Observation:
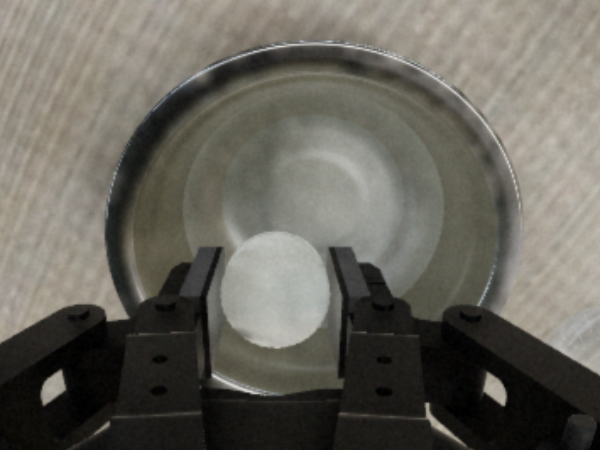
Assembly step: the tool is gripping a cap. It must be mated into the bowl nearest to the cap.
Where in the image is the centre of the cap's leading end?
[275, 282]

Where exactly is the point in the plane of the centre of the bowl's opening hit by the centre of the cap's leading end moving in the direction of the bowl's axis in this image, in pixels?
[277, 265]

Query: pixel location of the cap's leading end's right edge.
[327, 283]

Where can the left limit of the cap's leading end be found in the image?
[223, 282]

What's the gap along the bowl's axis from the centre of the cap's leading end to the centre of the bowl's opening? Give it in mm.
10.4 mm

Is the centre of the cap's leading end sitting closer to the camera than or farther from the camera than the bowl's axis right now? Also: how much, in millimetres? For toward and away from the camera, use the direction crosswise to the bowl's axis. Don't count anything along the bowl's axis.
1.1 mm farther

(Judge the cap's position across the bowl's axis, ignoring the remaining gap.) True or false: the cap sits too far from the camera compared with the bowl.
True

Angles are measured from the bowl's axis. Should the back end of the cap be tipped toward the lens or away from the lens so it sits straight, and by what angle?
Away from the lens, 18°

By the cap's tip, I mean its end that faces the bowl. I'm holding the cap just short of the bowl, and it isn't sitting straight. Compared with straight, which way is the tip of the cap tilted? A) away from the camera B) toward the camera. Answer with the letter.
A

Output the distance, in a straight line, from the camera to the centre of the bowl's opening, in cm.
17.1 cm

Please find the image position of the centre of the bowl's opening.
[315, 263]
